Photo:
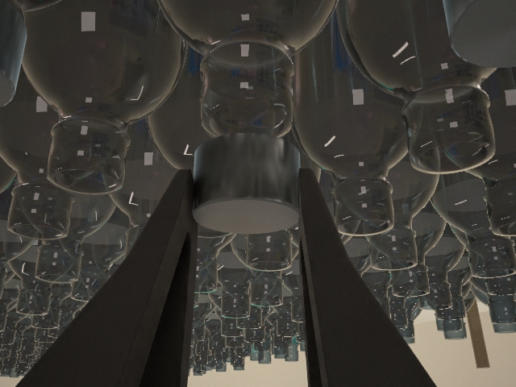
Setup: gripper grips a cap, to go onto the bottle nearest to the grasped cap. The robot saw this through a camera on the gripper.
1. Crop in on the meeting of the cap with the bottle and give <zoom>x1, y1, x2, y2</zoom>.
<zoom>140, 50, 310, 220</zoom>
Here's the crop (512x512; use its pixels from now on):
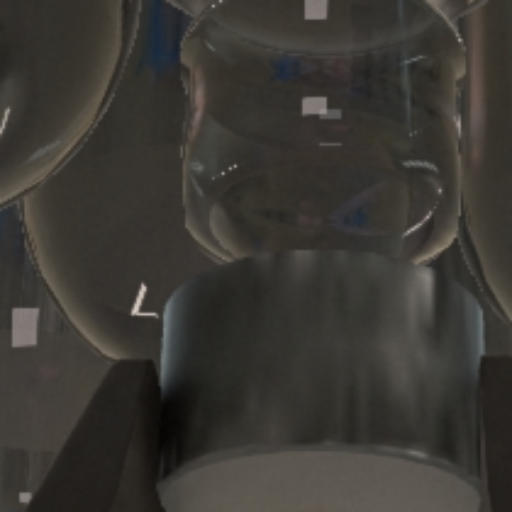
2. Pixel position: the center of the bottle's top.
(322, 224)
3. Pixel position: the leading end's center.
(323, 324)
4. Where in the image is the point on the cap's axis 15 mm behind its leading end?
(321, 485)
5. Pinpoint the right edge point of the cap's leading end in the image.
(483, 326)
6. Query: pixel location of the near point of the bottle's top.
(322, 148)
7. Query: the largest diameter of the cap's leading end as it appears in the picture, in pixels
318 px
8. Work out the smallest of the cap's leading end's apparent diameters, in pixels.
137 px
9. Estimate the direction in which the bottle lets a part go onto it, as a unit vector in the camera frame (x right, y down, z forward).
[0.00, -0.93, 0.38]
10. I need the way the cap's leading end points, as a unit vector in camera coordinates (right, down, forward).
[0.00, -0.93, 0.37]
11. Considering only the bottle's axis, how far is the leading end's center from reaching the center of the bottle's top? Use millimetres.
9 mm
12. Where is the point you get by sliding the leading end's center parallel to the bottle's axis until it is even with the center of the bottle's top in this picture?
(324, 234)
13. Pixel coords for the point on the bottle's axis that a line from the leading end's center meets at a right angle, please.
(321, 315)
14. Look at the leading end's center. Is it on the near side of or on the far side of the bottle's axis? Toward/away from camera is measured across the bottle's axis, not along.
far side
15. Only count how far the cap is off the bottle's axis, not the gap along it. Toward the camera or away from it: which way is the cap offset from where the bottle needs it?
Away
